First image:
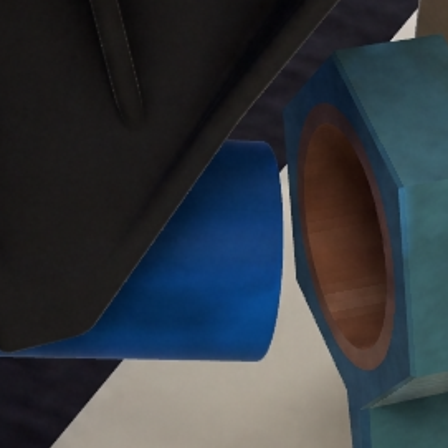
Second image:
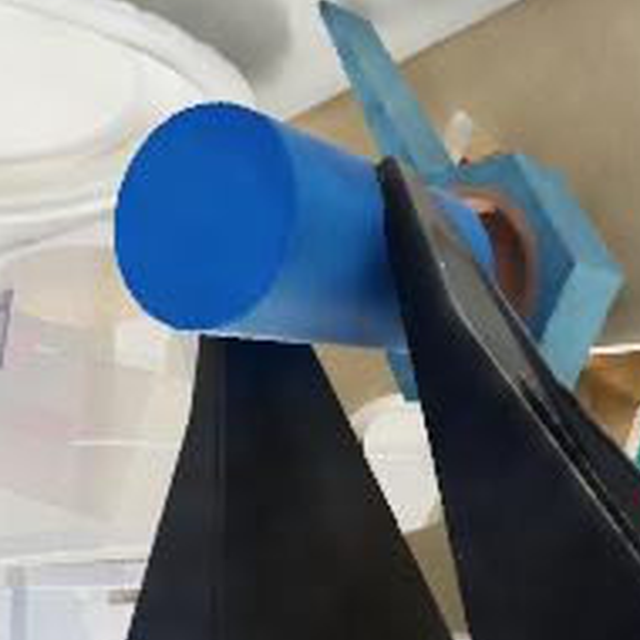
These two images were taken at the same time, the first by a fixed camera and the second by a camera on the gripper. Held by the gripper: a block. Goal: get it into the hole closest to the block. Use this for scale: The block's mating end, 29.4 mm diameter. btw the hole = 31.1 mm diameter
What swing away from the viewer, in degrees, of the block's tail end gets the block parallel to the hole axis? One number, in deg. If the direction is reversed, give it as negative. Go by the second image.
+13.4
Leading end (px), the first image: (263, 251)
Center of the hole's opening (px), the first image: (343, 237)
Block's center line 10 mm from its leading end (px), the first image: (189, 249)
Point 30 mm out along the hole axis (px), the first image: (131, 276)
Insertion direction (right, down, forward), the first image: [0.92, -0.18, 0.36]
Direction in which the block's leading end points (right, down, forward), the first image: [0.97, 0.03, 0.26]
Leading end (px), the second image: (417, 270)
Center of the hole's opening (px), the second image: (457, 279)
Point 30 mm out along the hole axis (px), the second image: (345, 253)
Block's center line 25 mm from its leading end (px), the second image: (344, 251)
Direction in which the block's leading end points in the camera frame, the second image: [0.45, 0.12, 0.88]
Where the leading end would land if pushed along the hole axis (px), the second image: (457, 279)
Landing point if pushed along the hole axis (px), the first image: (343, 236)
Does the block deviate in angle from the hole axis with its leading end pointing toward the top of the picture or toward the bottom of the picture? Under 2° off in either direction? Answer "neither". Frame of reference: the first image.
Down
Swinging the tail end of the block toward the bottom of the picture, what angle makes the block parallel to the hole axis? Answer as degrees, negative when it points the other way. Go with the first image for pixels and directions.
+12.0
